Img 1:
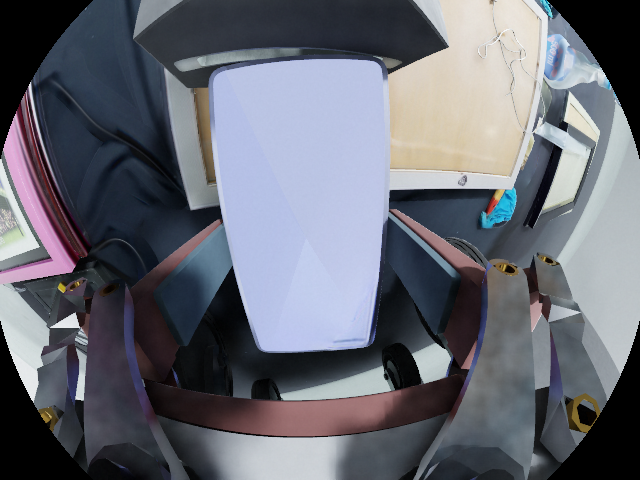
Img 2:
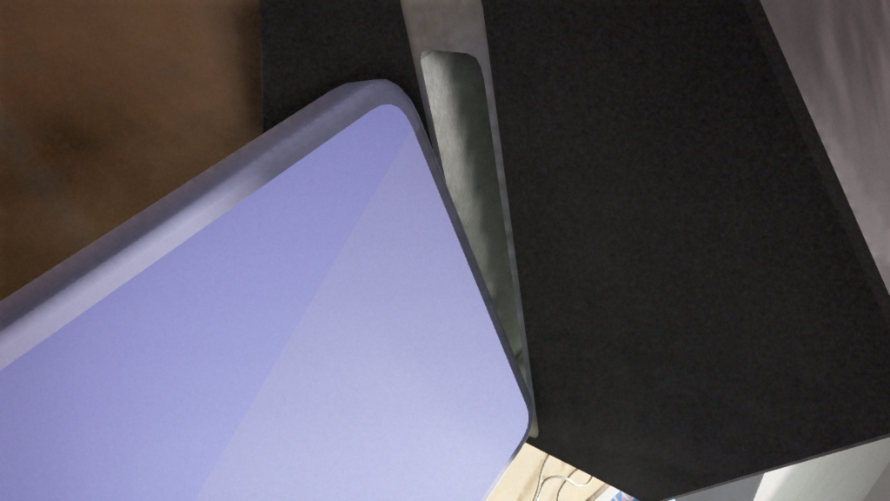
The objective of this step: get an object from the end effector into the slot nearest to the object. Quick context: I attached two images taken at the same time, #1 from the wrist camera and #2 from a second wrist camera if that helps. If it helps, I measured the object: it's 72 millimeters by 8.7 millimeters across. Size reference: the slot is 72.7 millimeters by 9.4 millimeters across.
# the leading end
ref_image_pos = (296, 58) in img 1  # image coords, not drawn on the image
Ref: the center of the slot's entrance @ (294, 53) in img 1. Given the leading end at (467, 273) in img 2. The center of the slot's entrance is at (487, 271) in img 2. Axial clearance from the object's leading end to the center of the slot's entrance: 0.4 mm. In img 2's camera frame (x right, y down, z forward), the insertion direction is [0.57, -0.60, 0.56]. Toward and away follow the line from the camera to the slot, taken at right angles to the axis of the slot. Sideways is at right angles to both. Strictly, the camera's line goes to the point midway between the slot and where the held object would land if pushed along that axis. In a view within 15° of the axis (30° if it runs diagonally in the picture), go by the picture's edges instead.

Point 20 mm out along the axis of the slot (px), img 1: (295, 99)
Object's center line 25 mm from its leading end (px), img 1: (298, 114)
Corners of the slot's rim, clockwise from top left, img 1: (196, 57), (384, 58), (374, 64), (201, 66)
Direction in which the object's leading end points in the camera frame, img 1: [-0.04, -0.91, -0.40]
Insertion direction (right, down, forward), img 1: [-0.05, -0.93, -0.37]
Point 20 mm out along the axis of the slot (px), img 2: (412, 360)
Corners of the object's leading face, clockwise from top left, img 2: (367, 82), (409, 77), (541, 413), (505, 400)
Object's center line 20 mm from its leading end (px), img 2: (389, 357)
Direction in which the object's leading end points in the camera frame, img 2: [0.60, -0.60, 0.53]
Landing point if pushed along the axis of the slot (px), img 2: (468, 271)
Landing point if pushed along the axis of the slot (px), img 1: (296, 57)
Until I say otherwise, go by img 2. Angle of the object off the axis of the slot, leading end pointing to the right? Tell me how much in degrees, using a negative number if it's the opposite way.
1.3
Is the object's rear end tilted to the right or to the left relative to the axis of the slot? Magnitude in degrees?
Left, 1.3°
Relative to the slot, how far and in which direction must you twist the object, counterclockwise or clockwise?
Twist it 12.1° clockwise.
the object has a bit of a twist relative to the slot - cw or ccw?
ccw
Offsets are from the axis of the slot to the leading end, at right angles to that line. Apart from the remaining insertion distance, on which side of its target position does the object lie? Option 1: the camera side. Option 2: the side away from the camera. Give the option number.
2
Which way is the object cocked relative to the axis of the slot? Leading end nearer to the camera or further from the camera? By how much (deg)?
Nearer, 1.5°
